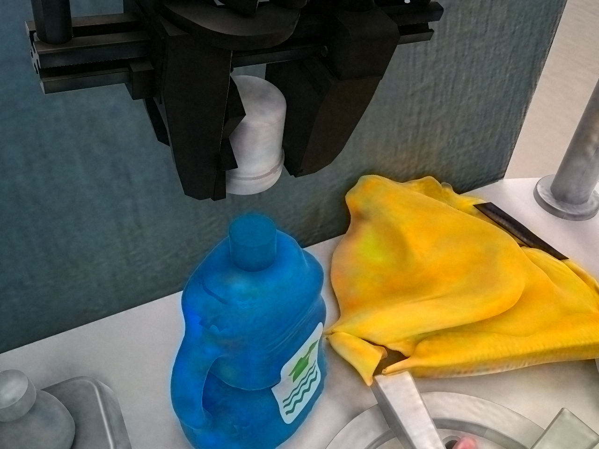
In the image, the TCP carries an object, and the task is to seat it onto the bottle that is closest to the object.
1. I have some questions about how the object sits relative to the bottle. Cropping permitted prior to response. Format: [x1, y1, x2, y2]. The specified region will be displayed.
[120, 60, 370, 310]
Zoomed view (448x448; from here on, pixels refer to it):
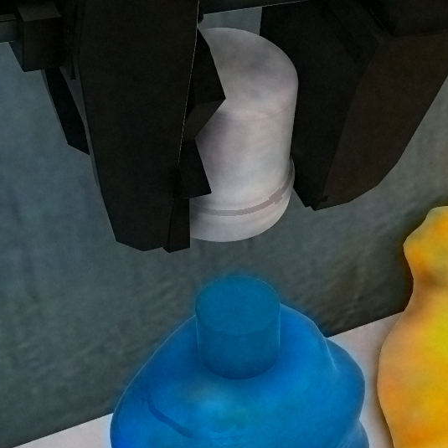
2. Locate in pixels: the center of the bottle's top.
(237, 303)
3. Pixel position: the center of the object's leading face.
(213, 183)
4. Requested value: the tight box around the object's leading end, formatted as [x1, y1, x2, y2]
[135, 127, 289, 243]
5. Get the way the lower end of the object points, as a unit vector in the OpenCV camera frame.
[-0.21, 0.58, 0.78]
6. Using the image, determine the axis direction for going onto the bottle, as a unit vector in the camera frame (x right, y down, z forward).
[-0.04, 0.72, 0.70]
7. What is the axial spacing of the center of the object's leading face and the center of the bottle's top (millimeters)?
28.0 mm
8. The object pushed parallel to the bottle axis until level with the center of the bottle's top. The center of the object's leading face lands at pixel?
(219, 306)
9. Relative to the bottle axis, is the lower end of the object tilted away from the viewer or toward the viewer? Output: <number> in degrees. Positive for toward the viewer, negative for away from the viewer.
-10.0
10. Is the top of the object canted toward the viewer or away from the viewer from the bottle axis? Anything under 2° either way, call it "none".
toward
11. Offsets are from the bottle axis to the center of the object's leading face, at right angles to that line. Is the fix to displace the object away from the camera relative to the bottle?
Yes
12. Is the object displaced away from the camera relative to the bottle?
No
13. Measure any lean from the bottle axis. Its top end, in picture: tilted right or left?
right
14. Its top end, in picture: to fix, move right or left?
left
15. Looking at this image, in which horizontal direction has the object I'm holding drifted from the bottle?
To the left.
